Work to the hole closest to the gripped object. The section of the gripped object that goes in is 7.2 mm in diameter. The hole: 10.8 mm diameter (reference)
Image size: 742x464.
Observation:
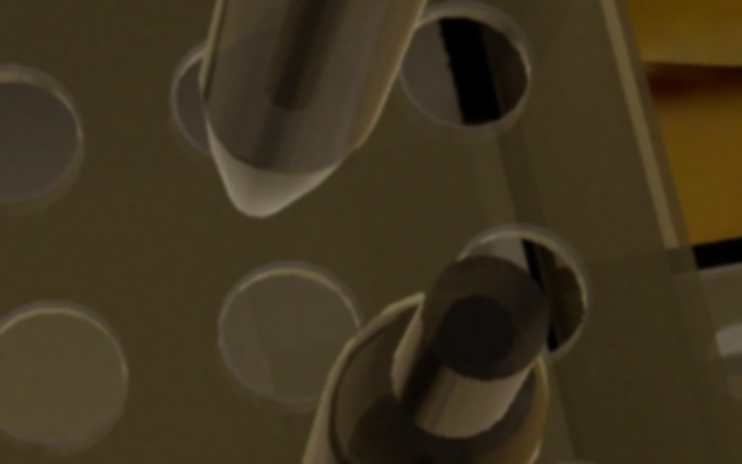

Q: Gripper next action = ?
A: Swing the gripped object's back end 3 degrees to the left, pivoting on its leading end. Shift the gripped object 4.5 mm to the right and 2.2 mm away from the viewer. Then slide it straight in.
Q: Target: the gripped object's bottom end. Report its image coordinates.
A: (255, 195)
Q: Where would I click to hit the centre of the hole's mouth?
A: (291, 331)
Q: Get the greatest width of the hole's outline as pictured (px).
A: 137
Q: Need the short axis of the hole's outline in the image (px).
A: 129
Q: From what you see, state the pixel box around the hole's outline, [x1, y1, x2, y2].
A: [223, 267, 359, 397]
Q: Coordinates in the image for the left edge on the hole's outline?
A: (224, 318)
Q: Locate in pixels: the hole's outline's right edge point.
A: (359, 345)
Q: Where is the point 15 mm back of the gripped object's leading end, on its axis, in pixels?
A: (286, 100)
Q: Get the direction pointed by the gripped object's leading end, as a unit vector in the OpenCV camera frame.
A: [-0.18, 0.32, 0.93]
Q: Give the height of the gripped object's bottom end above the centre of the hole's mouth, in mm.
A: 34.4
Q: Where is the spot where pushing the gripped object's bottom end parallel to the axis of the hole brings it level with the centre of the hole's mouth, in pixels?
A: (231, 346)
